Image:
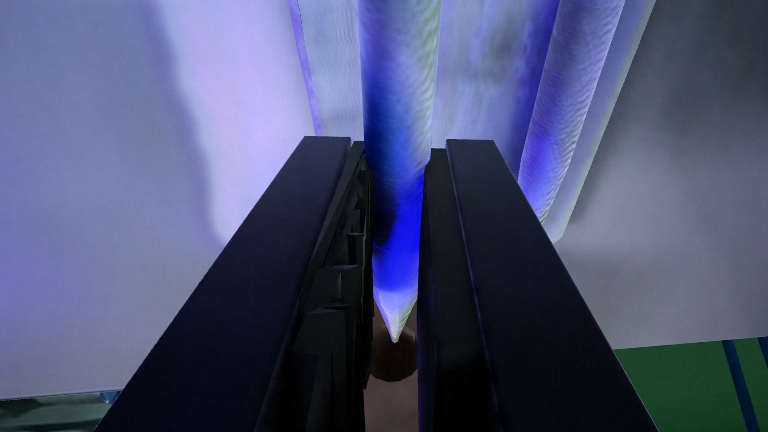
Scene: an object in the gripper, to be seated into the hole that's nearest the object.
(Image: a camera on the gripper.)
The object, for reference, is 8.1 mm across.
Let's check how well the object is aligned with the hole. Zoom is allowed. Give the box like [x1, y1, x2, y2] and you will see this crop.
[270, 202, 500, 432]
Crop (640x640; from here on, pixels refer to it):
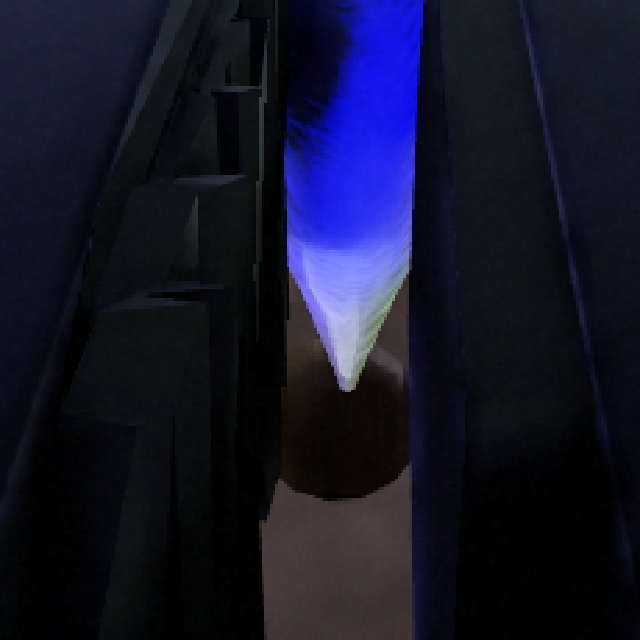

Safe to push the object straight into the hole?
Yes. It's lined up and straight, so slide it straight in.
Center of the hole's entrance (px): (337, 416)
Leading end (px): (347, 383)
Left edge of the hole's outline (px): (249, 418)
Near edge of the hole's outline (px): (339, 501)
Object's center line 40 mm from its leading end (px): (352, 43)
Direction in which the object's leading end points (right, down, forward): [0.01, 0.60, 0.80]
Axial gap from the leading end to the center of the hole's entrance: 9.3 mm
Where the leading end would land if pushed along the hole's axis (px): (349, 437)
